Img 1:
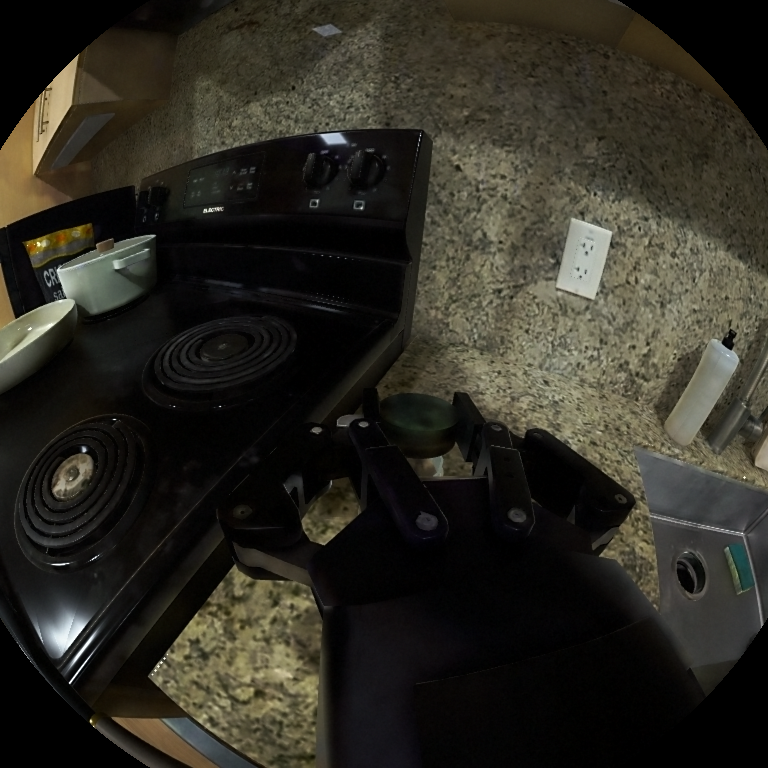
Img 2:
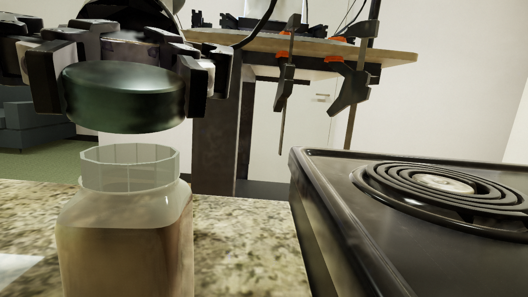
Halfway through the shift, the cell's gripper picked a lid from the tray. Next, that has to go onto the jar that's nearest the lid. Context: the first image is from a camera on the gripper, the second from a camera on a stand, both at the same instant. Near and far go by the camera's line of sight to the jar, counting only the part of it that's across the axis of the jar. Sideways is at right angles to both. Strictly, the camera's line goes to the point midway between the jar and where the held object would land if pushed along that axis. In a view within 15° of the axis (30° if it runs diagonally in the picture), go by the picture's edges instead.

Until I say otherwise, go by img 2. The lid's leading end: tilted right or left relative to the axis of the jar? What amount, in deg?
1 degree right
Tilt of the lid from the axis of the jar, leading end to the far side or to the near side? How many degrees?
15 degrees to the far side
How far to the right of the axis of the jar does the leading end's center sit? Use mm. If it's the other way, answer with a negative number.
-0.2
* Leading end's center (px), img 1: (414, 435)
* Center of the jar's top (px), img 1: (410, 457)
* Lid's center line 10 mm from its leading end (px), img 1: (416, 419)
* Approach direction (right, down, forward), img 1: [-0.08, 0.81, 0.58]
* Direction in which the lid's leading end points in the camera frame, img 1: [-0.07, 0.94, 0.35]
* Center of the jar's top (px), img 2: (133, 152)
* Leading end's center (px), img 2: (131, 111)
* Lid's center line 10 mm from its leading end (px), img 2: (130, 88)
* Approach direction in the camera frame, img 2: [-0.09, 0.97, 0.22]
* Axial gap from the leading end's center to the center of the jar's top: 17.8 mm
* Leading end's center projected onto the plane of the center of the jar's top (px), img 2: (132, 152)
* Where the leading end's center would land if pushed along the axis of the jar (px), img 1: (410, 457)
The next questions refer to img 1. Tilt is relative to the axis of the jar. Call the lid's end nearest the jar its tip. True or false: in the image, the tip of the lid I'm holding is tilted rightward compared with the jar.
True
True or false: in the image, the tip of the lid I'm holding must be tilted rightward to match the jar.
False
